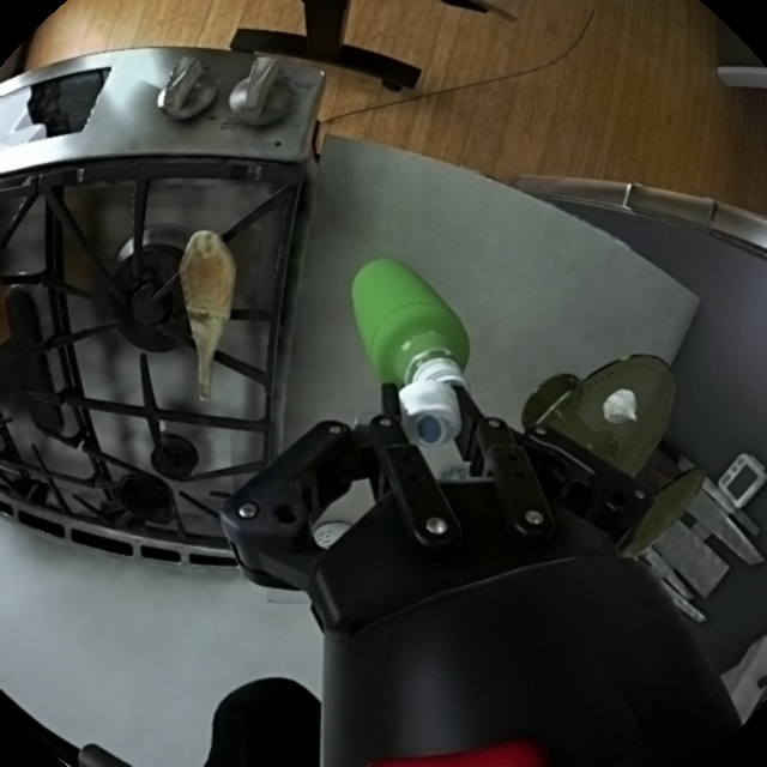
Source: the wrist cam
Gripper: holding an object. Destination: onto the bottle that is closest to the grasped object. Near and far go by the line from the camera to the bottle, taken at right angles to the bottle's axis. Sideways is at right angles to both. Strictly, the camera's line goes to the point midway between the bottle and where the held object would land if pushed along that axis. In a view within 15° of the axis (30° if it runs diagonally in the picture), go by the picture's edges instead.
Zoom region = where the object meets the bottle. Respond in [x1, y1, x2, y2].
[320, 330, 500, 510]
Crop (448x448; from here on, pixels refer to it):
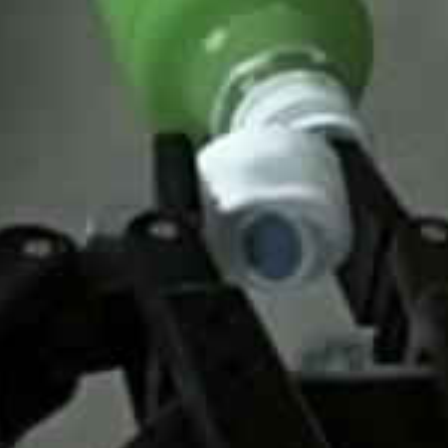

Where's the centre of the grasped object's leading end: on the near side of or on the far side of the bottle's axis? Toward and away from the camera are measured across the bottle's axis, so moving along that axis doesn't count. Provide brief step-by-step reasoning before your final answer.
Leading end at (263, 180), bottle at (320, 176)
Gap along the axis ≈ 6.6 mm
Pushed straight on, it lands at (254, 161)
Its miss has a component of 43.3 px to the near side
Scale that way ≈ 3.83 px/mm
Offset = 43.3 / 3.83 = 11.3 mm
Final answer: near side

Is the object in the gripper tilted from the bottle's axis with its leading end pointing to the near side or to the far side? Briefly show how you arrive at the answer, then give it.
Leading end at (263, 180)
10 mm back along its center line: (269, 219)
If it were straight, that would be at (278, 211)
The difference has a component of 4.7 px to the far side
At about 4.07 px/mm, that's 4.7 / 4.07 = 1.2 mm
Its tail end leans asin(1.2 / 10) = 7° that way, so its leading end points to the near side
Final answer: near side

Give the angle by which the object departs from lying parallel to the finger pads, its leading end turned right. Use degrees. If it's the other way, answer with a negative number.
0

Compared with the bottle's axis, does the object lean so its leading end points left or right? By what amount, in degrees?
right, 13°

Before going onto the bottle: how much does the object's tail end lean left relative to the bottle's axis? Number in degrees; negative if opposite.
+13

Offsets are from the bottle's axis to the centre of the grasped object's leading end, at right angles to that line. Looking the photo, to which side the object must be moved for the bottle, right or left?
Right

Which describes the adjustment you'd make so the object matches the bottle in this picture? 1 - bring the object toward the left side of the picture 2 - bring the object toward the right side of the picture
2

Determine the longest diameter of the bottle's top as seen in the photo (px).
124 px

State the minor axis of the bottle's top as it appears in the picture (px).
94 px

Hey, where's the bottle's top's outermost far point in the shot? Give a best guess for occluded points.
(340, 216)

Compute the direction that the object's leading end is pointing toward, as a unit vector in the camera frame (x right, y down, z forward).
[-0.03, -0.69, 0.72]

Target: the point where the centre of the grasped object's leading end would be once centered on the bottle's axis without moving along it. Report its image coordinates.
(330, 194)

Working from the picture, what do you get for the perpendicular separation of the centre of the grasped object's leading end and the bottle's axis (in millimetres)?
15.4 mm
